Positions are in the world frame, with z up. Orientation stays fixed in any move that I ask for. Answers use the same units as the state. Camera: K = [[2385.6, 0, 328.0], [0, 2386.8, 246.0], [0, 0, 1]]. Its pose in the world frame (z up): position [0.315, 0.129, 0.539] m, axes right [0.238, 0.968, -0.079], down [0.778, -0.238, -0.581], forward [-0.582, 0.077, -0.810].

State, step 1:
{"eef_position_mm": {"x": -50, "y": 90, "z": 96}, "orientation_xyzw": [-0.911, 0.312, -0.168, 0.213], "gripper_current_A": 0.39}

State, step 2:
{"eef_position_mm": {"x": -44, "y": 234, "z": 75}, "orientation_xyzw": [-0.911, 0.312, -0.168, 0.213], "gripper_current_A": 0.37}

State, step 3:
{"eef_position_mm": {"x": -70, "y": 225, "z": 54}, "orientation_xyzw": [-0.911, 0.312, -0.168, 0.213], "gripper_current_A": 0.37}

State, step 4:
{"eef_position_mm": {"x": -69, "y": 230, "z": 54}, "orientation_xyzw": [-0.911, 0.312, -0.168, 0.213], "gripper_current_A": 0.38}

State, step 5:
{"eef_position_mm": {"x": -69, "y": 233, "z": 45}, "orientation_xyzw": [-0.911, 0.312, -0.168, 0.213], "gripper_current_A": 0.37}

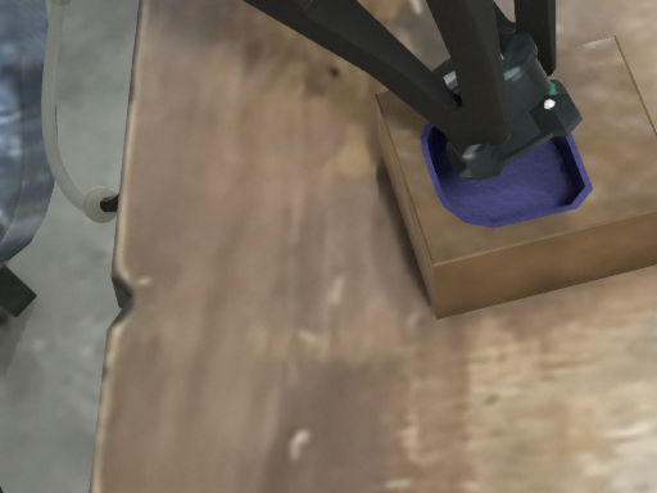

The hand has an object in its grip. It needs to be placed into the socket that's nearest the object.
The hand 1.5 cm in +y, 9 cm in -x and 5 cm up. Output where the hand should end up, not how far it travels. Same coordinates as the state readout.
{"x": -159, "y": 248, "z": 95}

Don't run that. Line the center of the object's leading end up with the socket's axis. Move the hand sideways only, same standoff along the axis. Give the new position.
{"x": -71, "y": 231, "z": 45}

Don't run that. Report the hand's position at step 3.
{"x": -70, "y": 225, "z": 54}
